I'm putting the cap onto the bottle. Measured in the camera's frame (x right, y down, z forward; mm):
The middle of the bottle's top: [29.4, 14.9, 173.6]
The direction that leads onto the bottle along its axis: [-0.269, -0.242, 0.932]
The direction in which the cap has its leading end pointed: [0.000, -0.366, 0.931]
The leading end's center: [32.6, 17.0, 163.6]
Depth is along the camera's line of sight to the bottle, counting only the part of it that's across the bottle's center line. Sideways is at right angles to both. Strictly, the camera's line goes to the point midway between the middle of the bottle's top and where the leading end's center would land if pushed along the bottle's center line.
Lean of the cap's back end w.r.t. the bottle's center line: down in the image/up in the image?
Down

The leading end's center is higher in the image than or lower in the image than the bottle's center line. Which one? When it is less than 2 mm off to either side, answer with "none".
none

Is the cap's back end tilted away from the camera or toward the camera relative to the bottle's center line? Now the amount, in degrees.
Toward, 7.9°
